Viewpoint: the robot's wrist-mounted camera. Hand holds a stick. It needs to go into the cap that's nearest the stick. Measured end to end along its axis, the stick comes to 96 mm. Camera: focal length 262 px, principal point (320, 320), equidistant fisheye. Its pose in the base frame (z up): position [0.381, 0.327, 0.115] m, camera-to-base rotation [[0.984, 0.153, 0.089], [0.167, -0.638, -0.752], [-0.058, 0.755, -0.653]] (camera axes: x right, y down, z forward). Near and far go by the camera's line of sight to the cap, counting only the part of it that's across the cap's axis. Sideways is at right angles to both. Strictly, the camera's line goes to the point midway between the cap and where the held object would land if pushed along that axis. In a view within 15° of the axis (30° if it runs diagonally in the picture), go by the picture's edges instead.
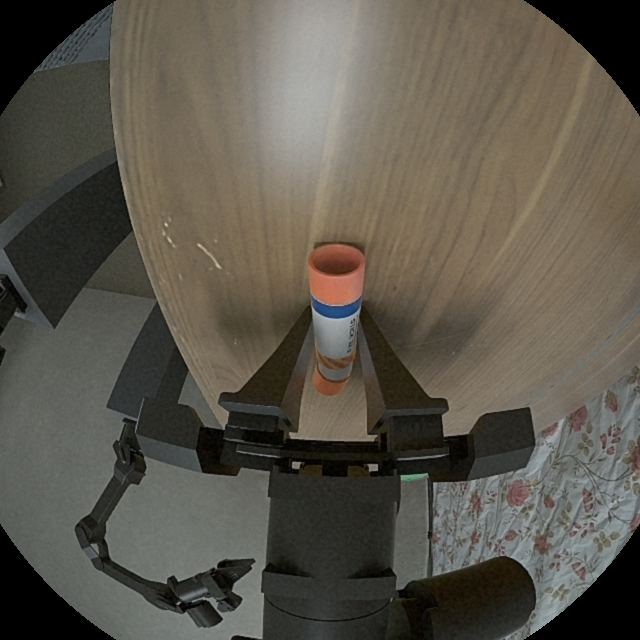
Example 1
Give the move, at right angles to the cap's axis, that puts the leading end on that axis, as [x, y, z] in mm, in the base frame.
[0.4, 0.0, -1.6]
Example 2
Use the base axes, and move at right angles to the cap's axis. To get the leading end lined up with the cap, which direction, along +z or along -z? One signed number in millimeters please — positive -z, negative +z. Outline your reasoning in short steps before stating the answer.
Move right ≈ -0.1 mm, along [0.95, 0.00, 0.31]
Move farther from the camera ≈ 1.6 mm, along [0.31, 0.00, -0.95]
z: -0.1 × 0.31 + 1.6 × -0.95 = -1.6 mm
Answer: 1.6
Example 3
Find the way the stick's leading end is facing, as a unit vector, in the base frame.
[0.21, -0.98, -0.01]
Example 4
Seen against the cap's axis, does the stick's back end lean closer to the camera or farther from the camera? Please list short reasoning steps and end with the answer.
Leading end at (335, 365)
50 mm back along its center line: (336, 322)
If it were straight, that would be at (353, 323)
The difference has a component of 4.9 px closer to the camera
At about 1.26 px/mm, that's 4.9 / 1.26 = 3.9 mm
Its back end leans asin(3.9 / 50) = 4° that way, so its leading end points farther from the camera
Answer: Closer
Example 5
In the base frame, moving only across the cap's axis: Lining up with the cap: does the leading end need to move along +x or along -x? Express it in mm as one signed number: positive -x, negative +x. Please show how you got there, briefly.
Move right ≈ -0.1 mm, along [0.95, 0.00, 0.31]
Move farther from the camera ≈ 1.6 mm, along [0.31, 0.00, -0.95]
x: -0.1 × 0.95 + 1.6 × 0.31 = 0.4 mm
Answer: -0.4
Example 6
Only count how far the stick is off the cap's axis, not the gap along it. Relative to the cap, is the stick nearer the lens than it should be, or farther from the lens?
Nearer
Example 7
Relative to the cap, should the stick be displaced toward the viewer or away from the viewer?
Away from the viewer
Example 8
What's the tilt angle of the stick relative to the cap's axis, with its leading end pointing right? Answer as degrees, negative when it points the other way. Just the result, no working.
11
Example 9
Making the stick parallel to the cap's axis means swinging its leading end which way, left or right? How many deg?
Left, 11°
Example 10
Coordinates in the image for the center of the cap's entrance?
(334, 367)
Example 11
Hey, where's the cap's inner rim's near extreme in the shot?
(328, 380)
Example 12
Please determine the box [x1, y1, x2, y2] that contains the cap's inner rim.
[317, 353, 350, 382]
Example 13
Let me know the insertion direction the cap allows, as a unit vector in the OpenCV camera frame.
[-0.17, 0.64, 0.75]
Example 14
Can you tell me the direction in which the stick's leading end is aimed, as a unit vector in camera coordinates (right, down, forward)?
[0.04, 0.65, 0.76]
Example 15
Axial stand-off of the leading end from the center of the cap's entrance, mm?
5.0 mm
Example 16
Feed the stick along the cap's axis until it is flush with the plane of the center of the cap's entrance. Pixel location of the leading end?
(333, 369)
